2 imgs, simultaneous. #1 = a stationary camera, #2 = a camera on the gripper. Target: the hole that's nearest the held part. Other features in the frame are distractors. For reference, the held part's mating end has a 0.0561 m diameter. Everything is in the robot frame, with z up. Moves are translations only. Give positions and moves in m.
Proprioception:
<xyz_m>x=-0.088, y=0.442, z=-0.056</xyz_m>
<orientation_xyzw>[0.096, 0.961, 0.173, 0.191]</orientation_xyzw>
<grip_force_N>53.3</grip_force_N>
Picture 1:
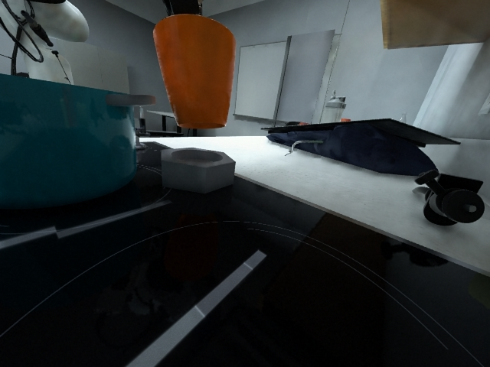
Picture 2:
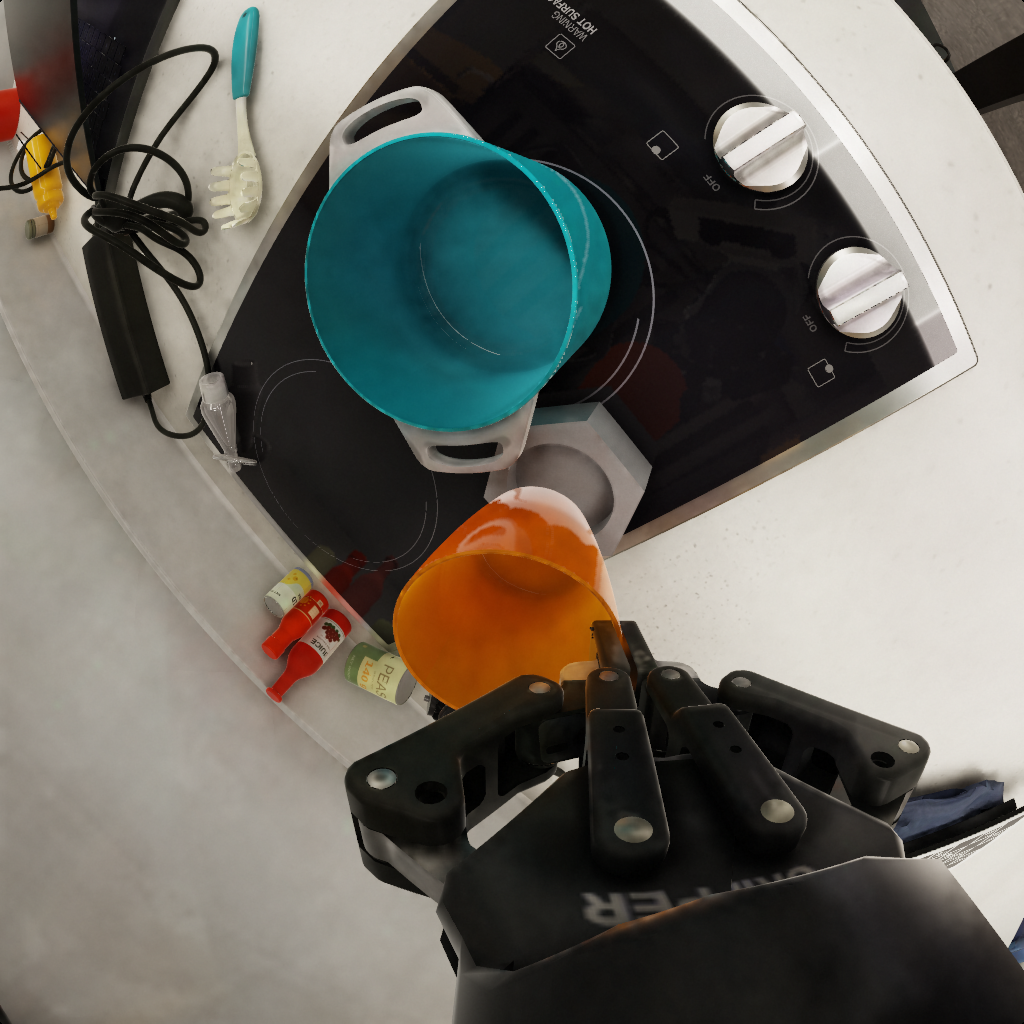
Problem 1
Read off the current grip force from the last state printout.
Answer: 53.3 N

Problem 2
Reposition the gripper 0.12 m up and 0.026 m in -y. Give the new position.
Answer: x=-0.088, y=0.416, z=0.064
